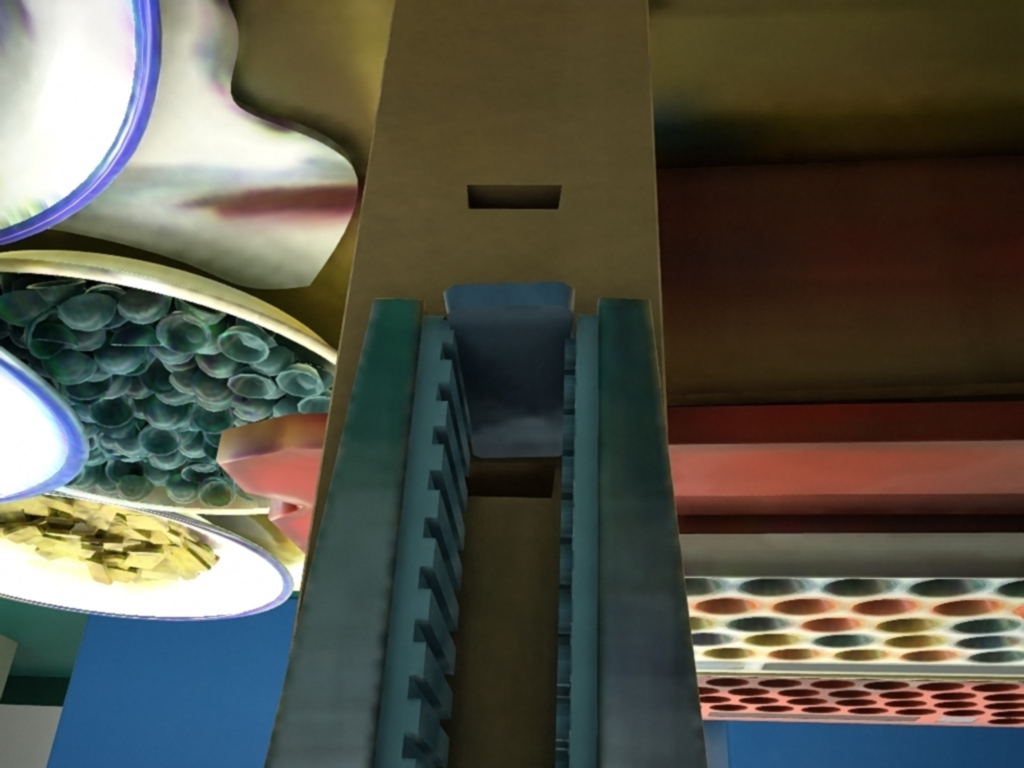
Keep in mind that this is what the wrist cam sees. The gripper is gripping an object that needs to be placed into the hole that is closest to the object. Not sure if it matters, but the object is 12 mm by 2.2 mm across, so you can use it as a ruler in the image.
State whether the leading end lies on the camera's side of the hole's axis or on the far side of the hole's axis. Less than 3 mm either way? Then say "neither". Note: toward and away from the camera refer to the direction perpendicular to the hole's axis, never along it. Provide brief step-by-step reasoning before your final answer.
Leading end at (519, 450), hole at (498, 479)
Gap along the axis ≈ 4.7 mm
Pushed straight in, it lands at (521, 466)
Its miss has a component of 10.8 px away from the camera
Scale that way ≈ 7.25 px/mm
Offset = 10.8 / 7.25 = 1.5 mm
Final answer: neither

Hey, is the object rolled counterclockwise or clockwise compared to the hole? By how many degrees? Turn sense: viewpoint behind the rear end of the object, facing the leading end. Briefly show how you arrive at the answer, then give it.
Across its leading end, its midline runs from (471, 451) to (568, 449)
Matched to the hole, that would run from (471, 449) to (568, 451)
So it's rolled about 3° counterclockwise
Final answer: Counterclockwise, 3°

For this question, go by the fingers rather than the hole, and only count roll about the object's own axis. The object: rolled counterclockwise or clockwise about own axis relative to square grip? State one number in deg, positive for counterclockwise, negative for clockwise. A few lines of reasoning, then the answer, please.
Across its leading end, its midline runs from (471, 451) to (568, 449)
Square in the fingers, that would run from (471, 448) to (568, 451)
So it's rolled about 3° counterclockwise
Final answer: 3

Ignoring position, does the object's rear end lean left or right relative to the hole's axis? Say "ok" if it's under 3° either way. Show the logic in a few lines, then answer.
Leading end at (519, 450)
30 mm back along its center line: (510, 319)
If it were straight, that would be at (509, 311)
The difference has a component of 0.1 px left
At about 10.66 px/mm, that's 0.1 / 10.66 = 0.0 mm
Its rear end leans asin(0.0 / 30) = 0° that way
Final answer: ok

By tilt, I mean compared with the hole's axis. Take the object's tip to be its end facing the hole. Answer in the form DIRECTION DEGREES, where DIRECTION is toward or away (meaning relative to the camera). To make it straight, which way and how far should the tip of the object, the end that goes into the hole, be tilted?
toward 2

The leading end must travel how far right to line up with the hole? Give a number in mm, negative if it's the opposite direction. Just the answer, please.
-3.0
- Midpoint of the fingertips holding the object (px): (513, 389)
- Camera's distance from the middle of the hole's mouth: 11.7 cm
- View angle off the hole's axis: 24°
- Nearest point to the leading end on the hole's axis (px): (496, 463)
